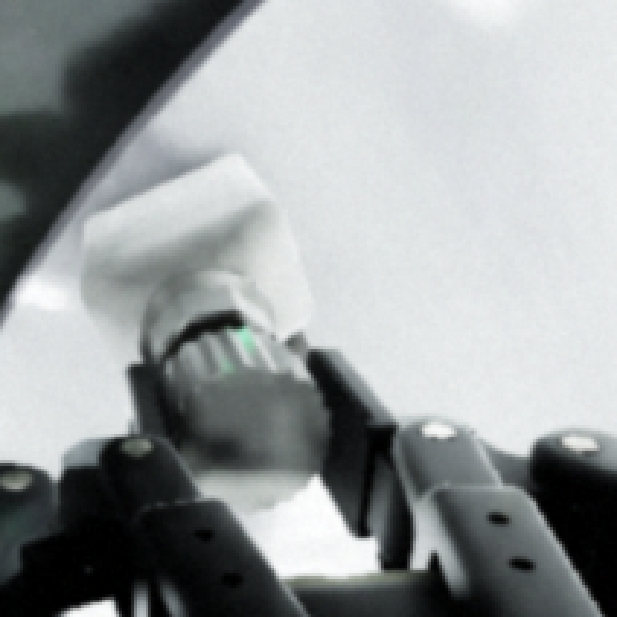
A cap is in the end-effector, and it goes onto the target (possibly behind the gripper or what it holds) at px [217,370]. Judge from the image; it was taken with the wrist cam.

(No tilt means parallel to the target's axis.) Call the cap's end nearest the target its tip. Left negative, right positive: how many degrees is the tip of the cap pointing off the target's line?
-4°

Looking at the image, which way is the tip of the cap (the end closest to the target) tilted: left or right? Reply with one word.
left

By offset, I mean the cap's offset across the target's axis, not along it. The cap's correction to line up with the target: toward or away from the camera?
Toward
